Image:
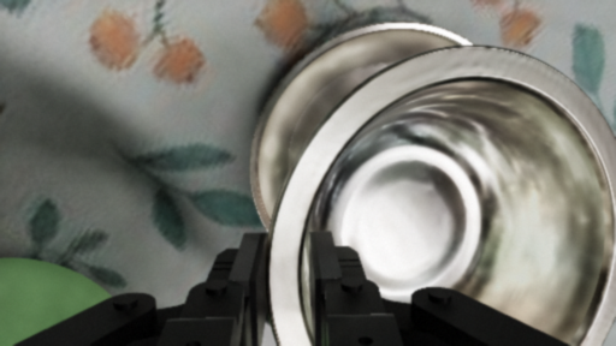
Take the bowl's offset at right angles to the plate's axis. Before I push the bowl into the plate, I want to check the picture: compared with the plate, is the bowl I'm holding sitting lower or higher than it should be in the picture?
lower

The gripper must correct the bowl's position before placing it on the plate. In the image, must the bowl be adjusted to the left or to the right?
To the right

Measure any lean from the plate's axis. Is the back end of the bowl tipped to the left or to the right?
right

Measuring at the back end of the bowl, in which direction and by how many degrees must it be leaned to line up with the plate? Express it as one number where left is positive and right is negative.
+8°

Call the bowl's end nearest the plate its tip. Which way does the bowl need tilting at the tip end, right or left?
Right

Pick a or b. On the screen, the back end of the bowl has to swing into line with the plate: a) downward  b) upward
a
